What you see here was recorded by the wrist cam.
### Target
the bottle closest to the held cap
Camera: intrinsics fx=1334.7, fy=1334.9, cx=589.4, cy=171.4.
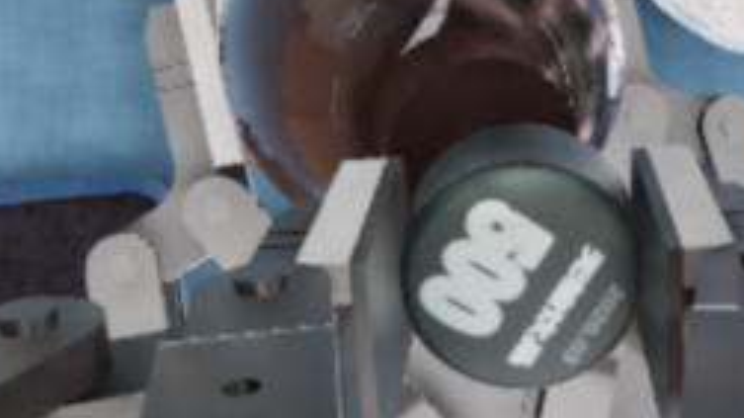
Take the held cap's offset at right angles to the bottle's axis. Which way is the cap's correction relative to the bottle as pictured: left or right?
Left

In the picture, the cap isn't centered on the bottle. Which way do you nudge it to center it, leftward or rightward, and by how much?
Leftward, 3.4 mm

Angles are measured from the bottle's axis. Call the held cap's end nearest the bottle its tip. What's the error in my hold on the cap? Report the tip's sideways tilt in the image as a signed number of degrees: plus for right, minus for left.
12°

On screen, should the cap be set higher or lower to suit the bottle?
higher
